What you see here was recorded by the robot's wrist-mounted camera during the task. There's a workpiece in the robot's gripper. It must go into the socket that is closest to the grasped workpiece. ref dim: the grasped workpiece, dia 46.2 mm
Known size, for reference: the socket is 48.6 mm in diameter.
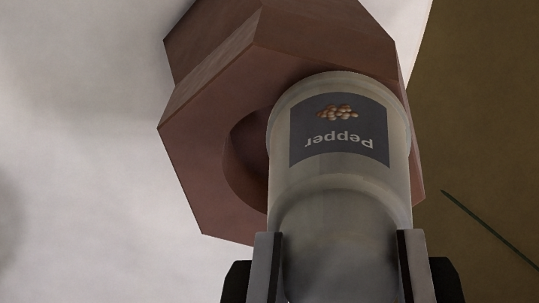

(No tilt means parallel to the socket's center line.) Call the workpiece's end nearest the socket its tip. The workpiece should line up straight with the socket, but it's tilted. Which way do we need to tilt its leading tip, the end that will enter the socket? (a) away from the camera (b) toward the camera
b
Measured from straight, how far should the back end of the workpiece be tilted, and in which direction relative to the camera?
4°, away from the camera
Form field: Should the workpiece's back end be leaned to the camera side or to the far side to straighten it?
The back end should be leaned 4° to the far side.
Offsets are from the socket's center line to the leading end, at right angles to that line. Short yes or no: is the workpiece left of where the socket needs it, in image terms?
No
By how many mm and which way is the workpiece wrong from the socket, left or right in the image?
14.2 mm right
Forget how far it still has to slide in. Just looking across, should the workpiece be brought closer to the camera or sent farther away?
farther away
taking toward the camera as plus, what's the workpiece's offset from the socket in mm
+15.3 mm
